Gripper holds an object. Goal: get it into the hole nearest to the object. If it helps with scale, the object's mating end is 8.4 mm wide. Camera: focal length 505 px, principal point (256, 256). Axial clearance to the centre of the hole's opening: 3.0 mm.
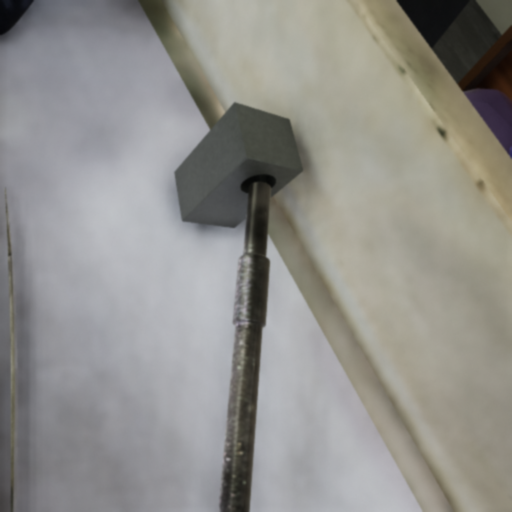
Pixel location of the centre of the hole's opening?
(258, 184)
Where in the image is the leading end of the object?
(260, 187)
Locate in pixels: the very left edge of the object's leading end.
(249, 187)
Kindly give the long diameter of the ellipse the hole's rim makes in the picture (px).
36
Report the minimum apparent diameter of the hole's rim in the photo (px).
18
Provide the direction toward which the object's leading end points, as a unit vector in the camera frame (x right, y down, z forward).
[0.07, -0.92, 0.39]
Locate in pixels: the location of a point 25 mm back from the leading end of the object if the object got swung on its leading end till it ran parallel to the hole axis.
(273, 246)
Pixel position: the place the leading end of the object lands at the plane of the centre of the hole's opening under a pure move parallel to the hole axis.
(258, 180)
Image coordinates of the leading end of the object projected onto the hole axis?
(259, 191)
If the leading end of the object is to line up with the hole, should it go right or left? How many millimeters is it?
0.5 mm left
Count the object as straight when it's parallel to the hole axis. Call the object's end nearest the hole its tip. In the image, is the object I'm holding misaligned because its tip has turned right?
Yes
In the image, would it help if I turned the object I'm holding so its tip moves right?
No
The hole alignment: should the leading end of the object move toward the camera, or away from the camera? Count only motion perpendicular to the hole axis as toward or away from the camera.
away
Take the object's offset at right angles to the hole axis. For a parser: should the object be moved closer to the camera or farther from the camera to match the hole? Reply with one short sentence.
It should be moved farther from the camera.
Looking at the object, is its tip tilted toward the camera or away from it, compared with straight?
away
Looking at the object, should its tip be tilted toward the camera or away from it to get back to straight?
toward
